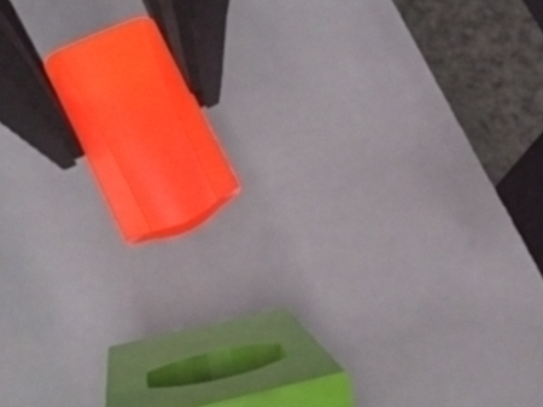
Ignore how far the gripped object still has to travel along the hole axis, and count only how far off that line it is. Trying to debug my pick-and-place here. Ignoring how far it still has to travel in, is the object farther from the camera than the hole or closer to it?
Farther
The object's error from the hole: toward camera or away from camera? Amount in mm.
Away from camera, 8.6 mm.
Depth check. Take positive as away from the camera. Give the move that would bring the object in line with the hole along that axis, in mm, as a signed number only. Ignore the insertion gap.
-8.6
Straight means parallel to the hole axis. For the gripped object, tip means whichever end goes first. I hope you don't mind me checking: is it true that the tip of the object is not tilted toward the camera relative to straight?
No
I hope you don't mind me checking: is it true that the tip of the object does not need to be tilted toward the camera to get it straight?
Yes
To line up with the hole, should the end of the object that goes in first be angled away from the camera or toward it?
away
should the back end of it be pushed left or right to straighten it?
right
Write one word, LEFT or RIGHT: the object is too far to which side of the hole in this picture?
LEFT
